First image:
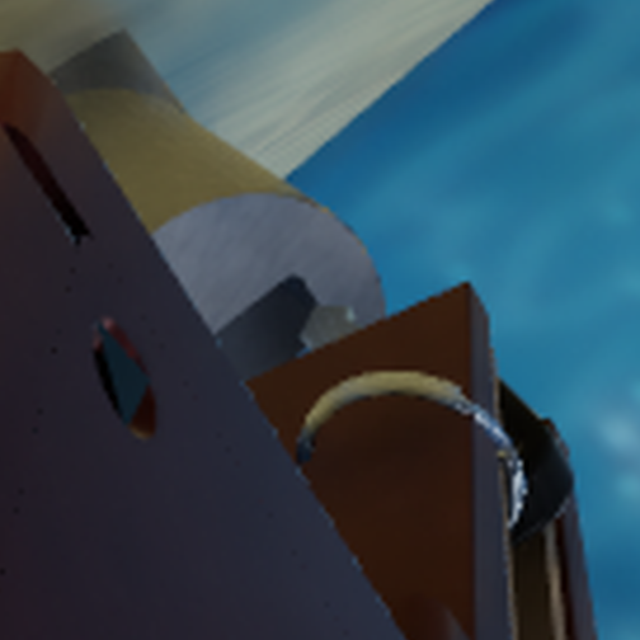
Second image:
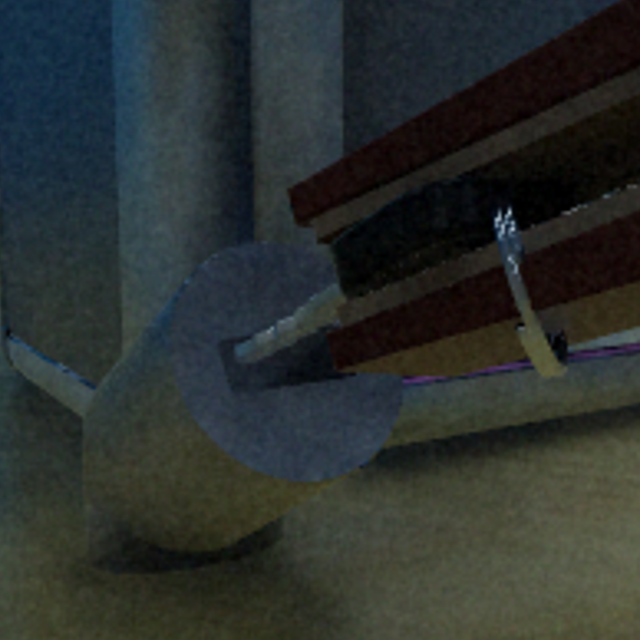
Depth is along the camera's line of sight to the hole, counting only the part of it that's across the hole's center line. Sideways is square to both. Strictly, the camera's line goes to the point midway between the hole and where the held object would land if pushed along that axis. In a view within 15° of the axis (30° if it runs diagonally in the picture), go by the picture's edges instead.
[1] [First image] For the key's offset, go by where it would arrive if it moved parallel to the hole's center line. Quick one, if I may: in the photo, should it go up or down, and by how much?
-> Down, 8 mm
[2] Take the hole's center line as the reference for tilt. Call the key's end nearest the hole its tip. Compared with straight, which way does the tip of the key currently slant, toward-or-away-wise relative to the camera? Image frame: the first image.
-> Away from the camera
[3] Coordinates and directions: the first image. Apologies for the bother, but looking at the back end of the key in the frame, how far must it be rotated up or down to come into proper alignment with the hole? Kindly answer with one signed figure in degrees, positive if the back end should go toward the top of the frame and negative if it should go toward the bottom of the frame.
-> +10.3°
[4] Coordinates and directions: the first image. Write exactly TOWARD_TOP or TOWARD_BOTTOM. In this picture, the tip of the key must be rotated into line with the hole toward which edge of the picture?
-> TOWARD_BOTTOM
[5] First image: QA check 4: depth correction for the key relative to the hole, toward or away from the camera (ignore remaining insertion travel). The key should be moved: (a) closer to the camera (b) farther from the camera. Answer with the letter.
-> a
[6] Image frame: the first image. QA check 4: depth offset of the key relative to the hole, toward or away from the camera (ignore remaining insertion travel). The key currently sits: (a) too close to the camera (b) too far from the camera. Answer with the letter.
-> b
